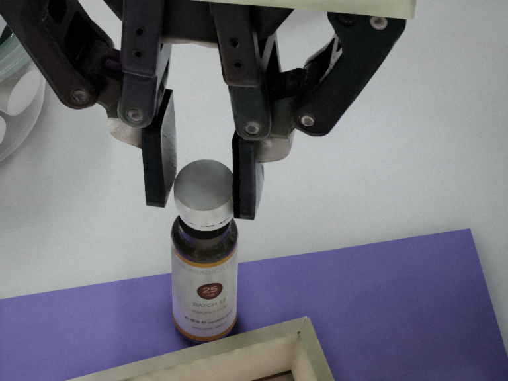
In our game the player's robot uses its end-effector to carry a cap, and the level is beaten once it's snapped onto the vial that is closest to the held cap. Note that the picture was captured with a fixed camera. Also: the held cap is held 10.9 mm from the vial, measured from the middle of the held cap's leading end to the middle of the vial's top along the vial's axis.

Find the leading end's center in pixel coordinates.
(207, 205)
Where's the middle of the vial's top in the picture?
(204, 217)
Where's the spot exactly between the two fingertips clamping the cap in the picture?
(208, 195)
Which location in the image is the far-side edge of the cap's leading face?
(207, 180)
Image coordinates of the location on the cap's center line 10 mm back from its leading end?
(205, 190)
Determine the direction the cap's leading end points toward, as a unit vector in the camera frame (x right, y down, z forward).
[0.05, 0.54, 0.84]
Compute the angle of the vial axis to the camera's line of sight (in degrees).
33 deg
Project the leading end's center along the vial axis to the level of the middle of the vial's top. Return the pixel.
(207, 222)
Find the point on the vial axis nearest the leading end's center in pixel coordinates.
(204, 200)
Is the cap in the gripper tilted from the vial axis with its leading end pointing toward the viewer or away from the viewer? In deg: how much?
Away, 2 deg
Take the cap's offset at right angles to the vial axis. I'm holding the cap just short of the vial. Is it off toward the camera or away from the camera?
It's off toward the camera.
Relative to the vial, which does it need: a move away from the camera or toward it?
away
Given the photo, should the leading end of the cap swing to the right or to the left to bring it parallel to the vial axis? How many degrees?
Left, 4 deg
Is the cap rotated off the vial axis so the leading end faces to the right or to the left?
Right
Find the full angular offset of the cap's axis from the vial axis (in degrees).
4 deg
